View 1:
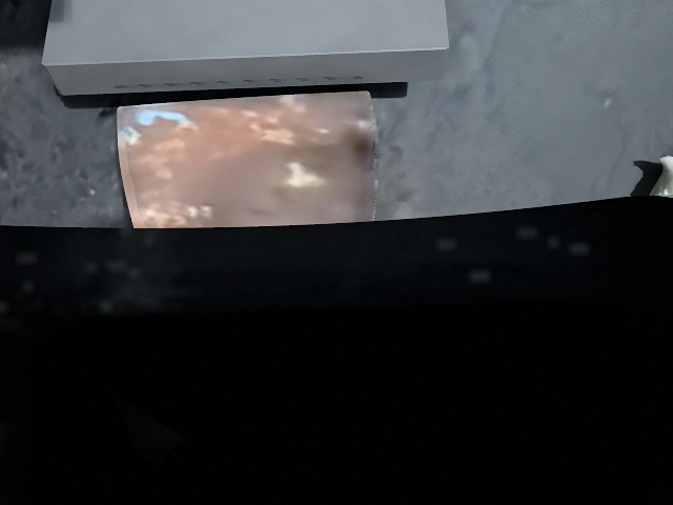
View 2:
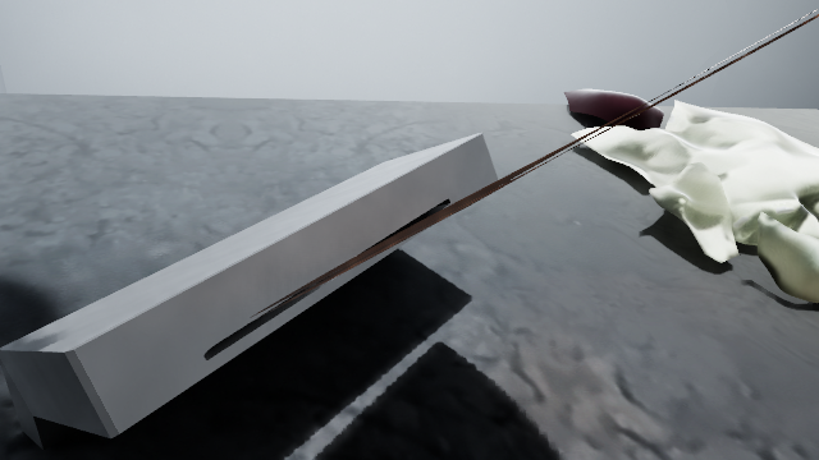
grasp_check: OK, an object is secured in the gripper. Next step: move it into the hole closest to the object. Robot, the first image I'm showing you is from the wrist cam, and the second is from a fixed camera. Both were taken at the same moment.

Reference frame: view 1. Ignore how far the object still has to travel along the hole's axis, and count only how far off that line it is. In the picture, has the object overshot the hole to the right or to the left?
It has overshot to the right.
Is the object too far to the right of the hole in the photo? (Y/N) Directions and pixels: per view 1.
Y
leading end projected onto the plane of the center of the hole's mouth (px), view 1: [246, 80]
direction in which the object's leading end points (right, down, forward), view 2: [-0.67, 0.37, 0.64]
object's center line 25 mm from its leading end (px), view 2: [465, 204]
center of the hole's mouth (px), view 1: [237, 82]
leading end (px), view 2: [380, 251]
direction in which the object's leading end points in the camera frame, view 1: [-0.11, -0.79, 0.60]
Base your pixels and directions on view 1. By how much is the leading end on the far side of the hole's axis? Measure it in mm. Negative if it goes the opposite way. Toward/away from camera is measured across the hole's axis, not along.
-1.1
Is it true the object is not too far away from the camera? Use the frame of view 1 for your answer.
Yes
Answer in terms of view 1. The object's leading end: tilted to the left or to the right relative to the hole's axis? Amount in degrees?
3° left
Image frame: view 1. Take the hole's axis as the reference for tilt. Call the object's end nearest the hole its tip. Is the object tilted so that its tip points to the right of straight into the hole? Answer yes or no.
no
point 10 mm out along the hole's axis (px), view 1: [236, 109]
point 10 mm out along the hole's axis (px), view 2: [384, 257]
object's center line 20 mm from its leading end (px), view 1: [248, 144]
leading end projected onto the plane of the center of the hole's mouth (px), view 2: [360, 254]
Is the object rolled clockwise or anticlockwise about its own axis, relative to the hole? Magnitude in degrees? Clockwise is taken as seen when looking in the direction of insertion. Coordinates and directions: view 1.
5° clockwise
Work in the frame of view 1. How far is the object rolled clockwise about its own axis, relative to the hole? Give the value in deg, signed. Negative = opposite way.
5
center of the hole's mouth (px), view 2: [353, 262]
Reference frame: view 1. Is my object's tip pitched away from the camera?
Yes.
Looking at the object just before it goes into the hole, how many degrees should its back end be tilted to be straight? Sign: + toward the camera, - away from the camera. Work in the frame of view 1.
-14°
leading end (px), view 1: [245, 98]
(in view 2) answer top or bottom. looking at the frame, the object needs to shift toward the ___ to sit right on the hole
bottom
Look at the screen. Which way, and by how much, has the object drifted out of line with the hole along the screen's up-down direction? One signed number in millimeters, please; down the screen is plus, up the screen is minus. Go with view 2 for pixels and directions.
-1.4 mm
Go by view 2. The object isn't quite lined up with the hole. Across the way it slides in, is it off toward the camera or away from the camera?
away
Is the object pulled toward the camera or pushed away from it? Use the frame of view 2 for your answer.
pushed
